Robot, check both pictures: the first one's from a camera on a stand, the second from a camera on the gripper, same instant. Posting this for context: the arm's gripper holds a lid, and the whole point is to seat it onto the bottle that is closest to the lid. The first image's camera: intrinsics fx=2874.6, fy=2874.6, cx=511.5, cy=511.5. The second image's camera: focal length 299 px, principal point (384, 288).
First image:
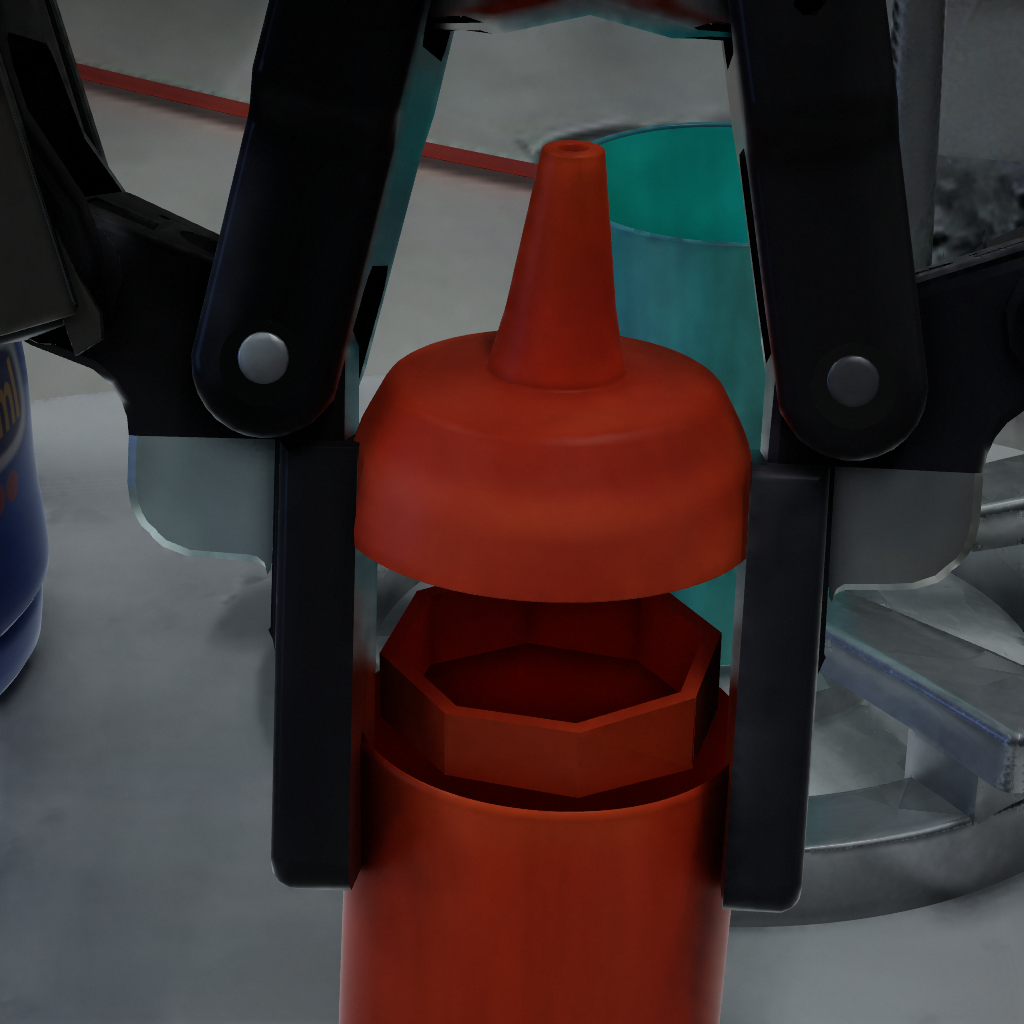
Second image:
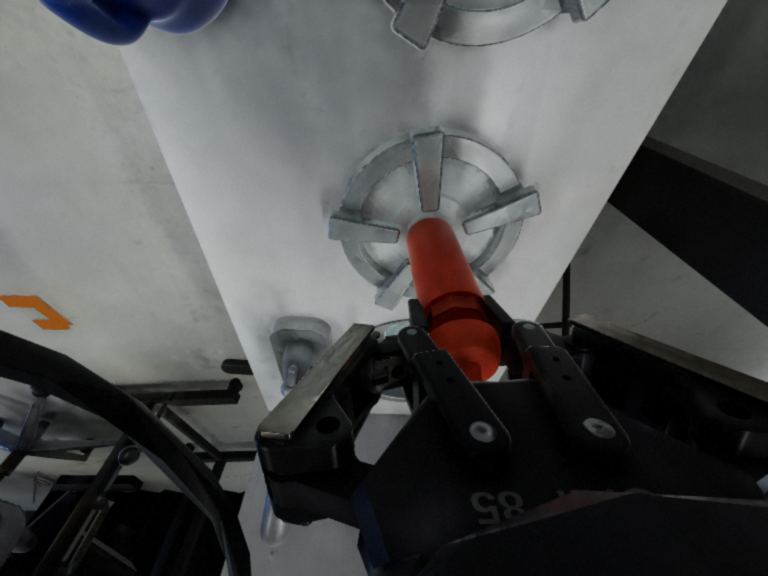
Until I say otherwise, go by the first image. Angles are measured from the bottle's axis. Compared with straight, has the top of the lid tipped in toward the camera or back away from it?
It has tipped 5 degrees back away from the camera.

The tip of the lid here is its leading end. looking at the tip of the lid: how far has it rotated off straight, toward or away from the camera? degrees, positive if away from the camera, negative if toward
-5°
